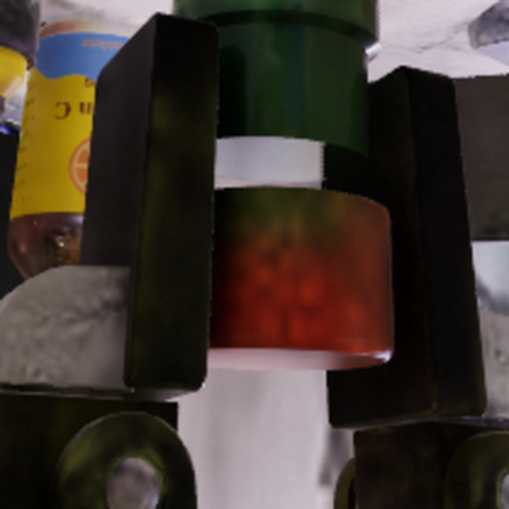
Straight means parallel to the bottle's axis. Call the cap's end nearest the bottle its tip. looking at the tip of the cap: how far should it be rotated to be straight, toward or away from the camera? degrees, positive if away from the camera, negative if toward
-2.0°

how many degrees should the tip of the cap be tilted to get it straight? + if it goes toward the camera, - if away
+2.0°
